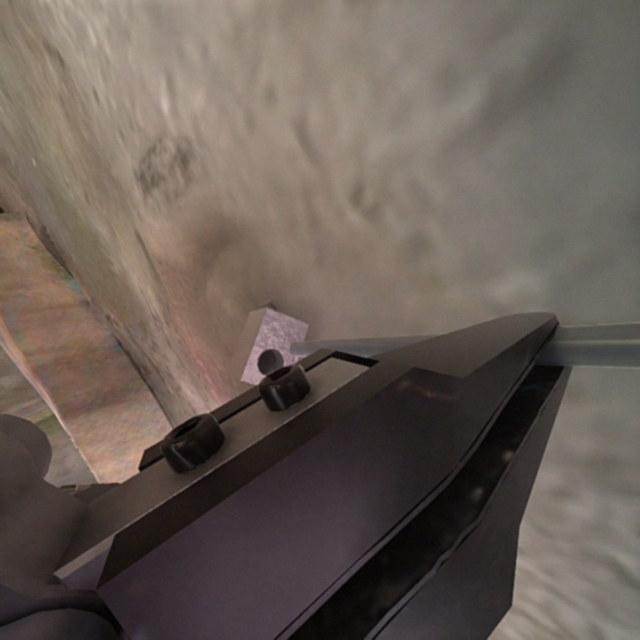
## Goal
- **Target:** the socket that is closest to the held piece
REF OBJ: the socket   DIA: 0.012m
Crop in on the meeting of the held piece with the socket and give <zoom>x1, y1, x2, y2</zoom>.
<zoom>230, 310, 340, 420</zoom>
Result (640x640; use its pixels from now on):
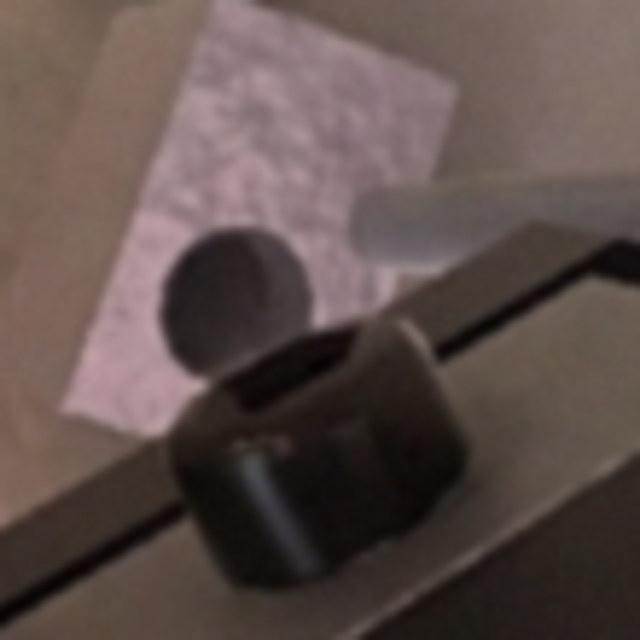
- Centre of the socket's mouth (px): x=237, y=306
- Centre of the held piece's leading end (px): x=378, y=227
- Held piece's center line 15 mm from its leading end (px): x=495, y=225
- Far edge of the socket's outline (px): x=313, y=320
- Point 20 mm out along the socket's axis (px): x=329, y=332
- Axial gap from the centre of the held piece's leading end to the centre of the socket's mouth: 15 mm
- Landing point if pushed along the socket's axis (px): x=305, y=219
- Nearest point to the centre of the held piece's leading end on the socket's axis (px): x=304, y=325

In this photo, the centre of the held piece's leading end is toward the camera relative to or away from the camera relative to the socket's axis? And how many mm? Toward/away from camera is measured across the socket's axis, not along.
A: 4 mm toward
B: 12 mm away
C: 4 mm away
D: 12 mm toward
C

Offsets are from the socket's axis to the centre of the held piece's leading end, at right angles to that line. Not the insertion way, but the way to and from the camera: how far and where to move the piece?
4 mm closer to the camera

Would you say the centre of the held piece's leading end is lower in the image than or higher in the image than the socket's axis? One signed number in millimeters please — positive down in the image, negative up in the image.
-7

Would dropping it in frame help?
Yes

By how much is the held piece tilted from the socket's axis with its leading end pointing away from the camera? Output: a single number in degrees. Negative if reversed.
-6

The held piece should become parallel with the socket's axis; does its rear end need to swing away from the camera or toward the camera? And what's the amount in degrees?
6 degrees toward

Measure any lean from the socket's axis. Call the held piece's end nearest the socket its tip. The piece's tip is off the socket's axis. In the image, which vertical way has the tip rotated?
Down

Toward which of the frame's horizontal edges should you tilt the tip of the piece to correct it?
Toward the top edge
